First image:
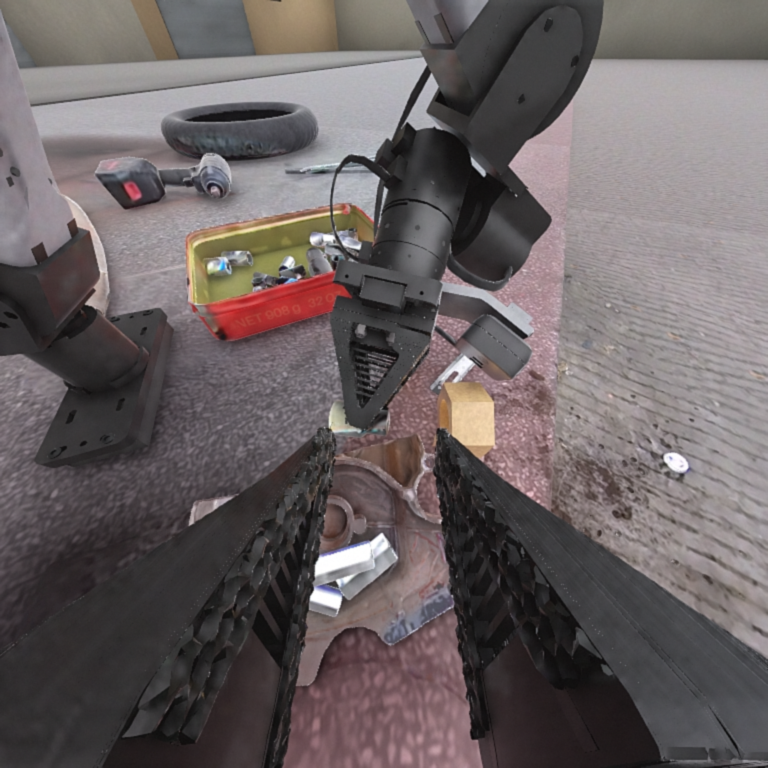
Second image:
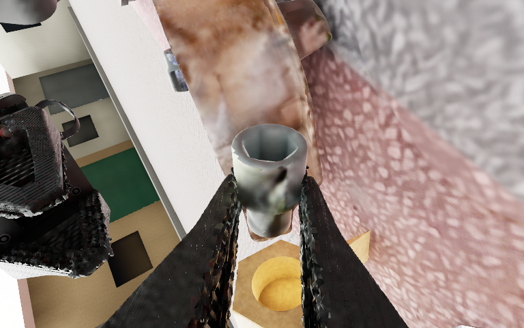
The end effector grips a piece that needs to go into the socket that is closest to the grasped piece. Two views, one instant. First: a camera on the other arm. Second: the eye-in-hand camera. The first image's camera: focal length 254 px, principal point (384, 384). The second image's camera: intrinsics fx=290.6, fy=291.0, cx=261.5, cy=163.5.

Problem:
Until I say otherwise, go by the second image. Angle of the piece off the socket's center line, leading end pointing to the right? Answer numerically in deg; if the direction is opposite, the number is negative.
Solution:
-8

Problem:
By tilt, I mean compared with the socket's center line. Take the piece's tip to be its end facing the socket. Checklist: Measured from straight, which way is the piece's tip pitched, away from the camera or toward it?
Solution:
The tip is pitched 7° away from the camera.

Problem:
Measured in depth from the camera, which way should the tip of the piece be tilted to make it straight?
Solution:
Toward the camera

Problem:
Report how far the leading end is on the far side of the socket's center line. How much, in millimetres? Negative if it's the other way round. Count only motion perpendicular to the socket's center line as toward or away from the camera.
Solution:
2.3
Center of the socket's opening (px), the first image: (443, 420)
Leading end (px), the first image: (388, 423)
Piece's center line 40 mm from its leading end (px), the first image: (338, 417)
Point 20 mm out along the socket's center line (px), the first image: (417, 420)
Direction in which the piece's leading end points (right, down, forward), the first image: [0.98, 0.09, -0.16]
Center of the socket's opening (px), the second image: (281, 281)
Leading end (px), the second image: (269, 220)
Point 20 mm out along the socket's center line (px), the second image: (276, 256)
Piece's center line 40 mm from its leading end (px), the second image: (269, 149)
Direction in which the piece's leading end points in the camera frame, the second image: [0.01, 0.77, 0.64]
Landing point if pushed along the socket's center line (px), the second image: (280, 277)
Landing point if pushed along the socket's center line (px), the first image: (443, 423)
